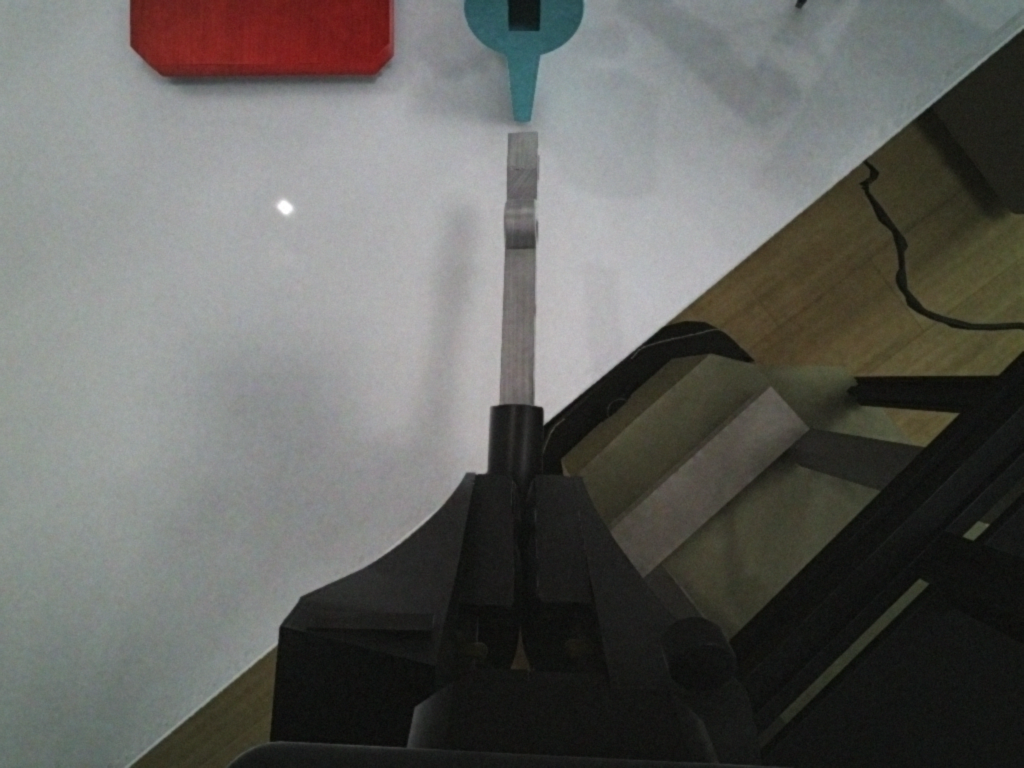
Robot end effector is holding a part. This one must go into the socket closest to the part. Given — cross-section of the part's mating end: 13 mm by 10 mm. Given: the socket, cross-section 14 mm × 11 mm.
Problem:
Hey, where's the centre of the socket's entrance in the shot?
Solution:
(524, 14)
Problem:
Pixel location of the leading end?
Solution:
(524, 145)
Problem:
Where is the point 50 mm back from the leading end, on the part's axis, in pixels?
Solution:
(520, 277)
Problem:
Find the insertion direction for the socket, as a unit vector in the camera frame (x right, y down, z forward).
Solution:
[0.02, -1.00, -0.01]
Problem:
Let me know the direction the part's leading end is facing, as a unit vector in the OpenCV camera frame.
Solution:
[0.03, -0.98, 0.21]
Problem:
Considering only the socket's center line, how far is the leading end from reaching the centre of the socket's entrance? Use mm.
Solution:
41 mm
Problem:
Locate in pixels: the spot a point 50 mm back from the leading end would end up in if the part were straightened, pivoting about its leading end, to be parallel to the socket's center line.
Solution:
(522, 288)
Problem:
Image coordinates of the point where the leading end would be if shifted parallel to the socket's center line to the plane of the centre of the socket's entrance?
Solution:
(526, 28)
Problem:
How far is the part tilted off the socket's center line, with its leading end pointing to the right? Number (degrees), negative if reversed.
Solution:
0.6
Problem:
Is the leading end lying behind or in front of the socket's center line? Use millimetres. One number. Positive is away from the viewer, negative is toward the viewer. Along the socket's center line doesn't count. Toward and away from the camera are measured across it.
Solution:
6
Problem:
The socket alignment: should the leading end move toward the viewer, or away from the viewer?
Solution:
toward
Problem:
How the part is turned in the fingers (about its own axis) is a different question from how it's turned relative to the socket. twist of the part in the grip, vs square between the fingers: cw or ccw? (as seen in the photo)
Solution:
ccw
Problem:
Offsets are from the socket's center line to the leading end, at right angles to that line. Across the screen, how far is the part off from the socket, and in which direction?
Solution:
1 mm to the right
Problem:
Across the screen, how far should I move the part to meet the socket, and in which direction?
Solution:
1 mm to the left
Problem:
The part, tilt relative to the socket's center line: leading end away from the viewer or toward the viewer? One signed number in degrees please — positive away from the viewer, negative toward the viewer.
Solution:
12.6
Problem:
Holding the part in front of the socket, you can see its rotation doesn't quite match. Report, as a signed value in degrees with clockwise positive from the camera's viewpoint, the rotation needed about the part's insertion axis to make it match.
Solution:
+5.8 degrees
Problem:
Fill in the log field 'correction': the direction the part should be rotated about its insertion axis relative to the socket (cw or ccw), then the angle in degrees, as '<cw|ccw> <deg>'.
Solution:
cw 5.8
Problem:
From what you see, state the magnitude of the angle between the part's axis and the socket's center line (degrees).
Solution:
12.6°
